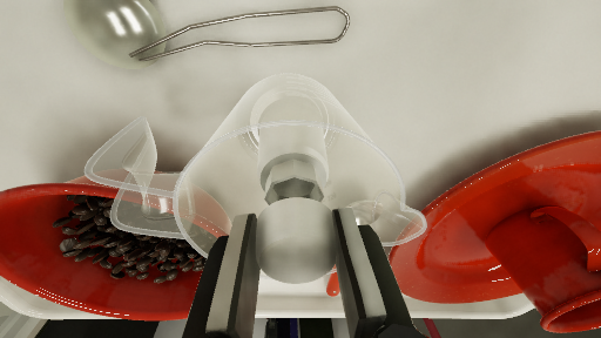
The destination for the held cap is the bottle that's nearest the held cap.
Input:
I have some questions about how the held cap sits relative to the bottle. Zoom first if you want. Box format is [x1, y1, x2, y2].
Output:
[180, 130, 350, 300]
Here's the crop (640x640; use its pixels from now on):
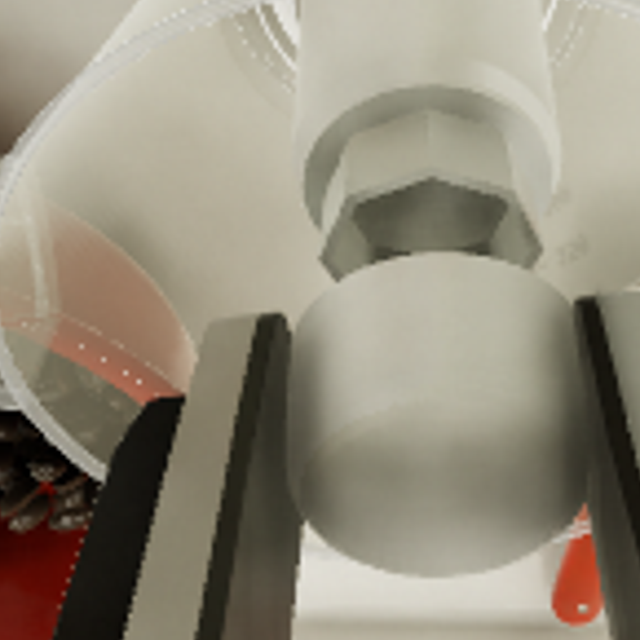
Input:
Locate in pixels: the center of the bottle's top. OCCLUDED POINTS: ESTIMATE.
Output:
(432, 255)
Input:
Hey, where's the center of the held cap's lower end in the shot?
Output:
(439, 369)
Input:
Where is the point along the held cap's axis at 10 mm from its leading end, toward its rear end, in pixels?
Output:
(442, 449)
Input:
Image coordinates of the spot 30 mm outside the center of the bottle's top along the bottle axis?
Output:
(444, 493)
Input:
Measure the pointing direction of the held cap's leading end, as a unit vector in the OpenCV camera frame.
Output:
[-0.04, -0.54, 0.84]
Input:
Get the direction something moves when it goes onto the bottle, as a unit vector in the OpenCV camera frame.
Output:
[-0.06, -0.60, 0.80]
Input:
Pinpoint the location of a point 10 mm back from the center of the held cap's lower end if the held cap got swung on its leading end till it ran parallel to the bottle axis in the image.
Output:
(443, 454)
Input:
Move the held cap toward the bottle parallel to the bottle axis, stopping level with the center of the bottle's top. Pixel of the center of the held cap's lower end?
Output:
(434, 273)
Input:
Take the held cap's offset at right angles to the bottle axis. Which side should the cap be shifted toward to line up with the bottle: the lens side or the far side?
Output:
the lens side
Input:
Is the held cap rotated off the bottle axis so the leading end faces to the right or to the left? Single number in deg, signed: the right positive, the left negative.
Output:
+0.6
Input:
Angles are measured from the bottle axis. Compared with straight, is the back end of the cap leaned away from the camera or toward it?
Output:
Toward the camera
